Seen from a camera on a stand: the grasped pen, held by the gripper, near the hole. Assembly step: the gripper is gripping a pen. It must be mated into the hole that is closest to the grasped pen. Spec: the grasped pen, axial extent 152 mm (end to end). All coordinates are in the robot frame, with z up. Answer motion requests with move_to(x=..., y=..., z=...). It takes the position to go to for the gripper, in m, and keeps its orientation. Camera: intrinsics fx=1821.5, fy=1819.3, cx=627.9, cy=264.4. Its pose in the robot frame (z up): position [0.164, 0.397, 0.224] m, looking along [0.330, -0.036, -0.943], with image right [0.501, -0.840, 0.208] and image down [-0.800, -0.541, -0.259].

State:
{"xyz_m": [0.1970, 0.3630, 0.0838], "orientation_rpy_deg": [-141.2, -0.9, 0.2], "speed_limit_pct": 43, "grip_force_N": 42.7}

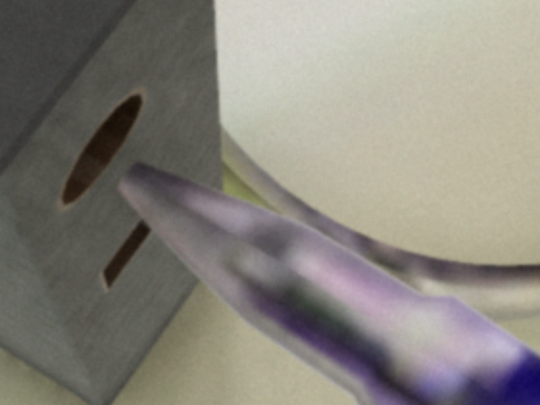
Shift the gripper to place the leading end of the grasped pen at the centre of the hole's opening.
move_to(x=0.1970, y=0.3650, z=0.0870)
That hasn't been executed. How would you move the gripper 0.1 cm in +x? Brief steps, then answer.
Now at [0.1970, 0.3630, 0.0838]
Move by [0.0010, 0.0000, 0.0000]
x: 0.1970 + 0.0010 = 0.1980
y: 0.3630 + 0.0000 = 0.3630
z: 0.0838 + 0.0000 = 0.0838
=> move_to(x=0.1980, y=0.3630, z=0.0838)
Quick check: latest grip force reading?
42.7 N
